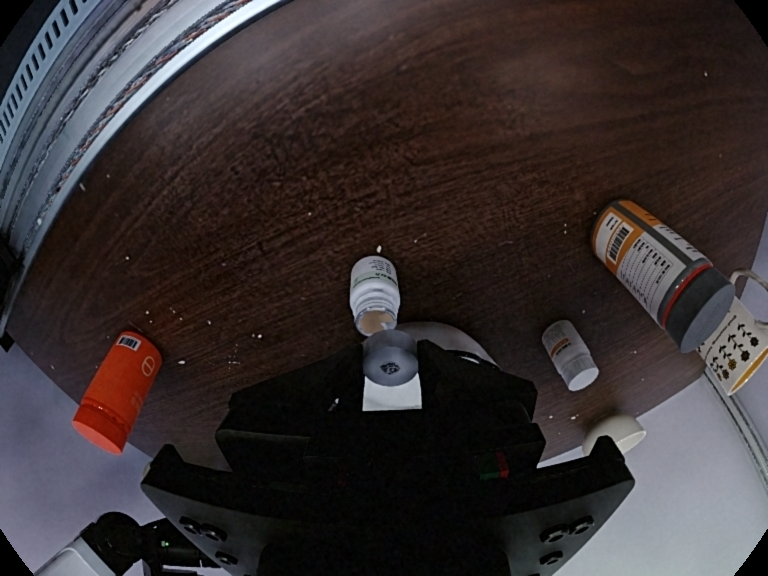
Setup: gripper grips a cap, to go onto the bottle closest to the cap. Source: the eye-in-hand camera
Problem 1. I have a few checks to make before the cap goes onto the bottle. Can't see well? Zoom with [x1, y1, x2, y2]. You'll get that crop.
[300, 250, 440, 390]
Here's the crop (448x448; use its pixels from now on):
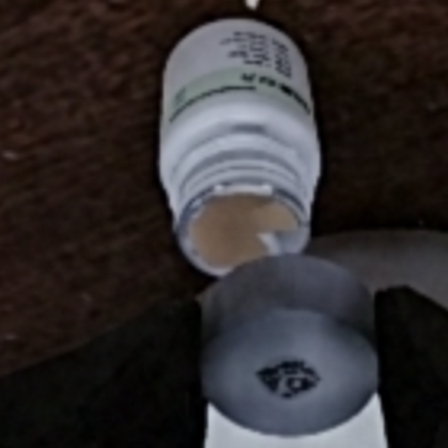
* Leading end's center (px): [289, 322]
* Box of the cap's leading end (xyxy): [201, 252, 377, 384]
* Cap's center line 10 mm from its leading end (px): [289, 369]
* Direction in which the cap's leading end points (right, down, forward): [0.02, -0.50, 0.87]
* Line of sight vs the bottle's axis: 43°

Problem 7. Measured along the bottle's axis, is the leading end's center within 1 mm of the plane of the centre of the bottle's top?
No
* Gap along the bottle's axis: 25.2 mm
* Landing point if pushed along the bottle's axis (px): [278, 208]

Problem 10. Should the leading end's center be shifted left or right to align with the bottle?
Left

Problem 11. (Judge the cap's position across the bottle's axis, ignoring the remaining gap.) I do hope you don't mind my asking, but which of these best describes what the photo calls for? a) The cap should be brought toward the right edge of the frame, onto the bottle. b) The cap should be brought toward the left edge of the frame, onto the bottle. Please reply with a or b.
b

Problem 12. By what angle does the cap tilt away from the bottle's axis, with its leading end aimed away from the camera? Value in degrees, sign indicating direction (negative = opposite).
7

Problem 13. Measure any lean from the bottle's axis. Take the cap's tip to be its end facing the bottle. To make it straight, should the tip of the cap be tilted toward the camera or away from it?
The tip should be tilted 7° toward the camera.

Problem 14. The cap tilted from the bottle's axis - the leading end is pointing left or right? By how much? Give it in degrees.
Right, 4°

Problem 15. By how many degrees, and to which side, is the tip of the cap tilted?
4° to the right

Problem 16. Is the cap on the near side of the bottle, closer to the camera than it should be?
Yes

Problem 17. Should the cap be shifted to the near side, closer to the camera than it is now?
No
